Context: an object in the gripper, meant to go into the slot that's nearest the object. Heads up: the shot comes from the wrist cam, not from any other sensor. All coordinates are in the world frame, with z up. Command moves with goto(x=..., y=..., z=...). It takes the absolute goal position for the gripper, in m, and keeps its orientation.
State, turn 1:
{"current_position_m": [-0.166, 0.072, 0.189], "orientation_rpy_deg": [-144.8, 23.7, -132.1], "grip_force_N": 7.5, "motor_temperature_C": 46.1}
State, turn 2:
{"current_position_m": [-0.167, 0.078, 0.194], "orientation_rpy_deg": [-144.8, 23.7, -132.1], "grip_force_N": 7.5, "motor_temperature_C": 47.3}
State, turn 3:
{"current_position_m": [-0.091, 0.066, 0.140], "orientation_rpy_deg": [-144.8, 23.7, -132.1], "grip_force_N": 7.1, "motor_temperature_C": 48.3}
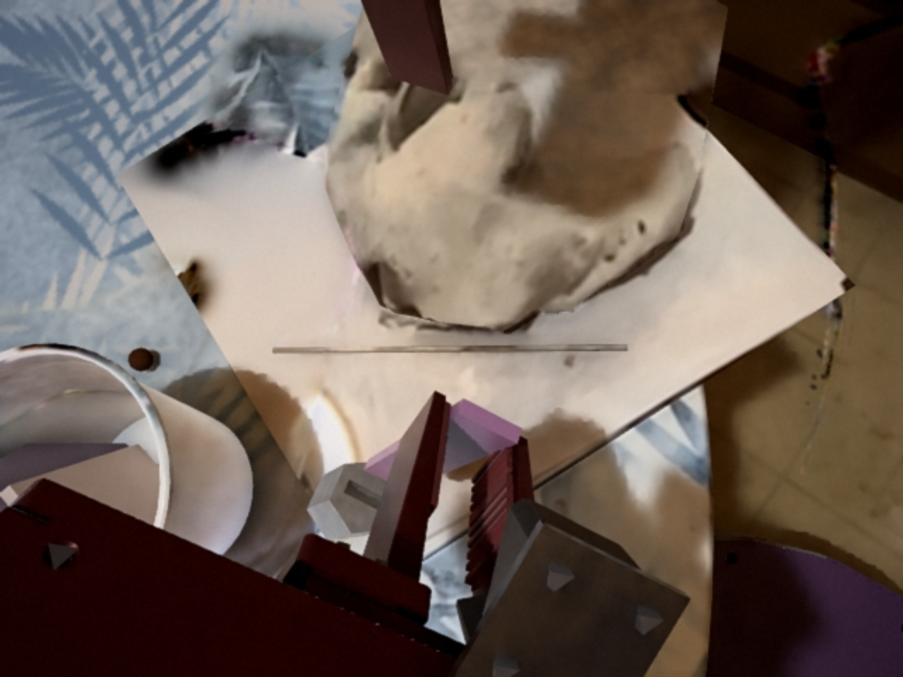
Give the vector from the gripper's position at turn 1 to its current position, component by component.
[0.075, -0.006, -0.049]
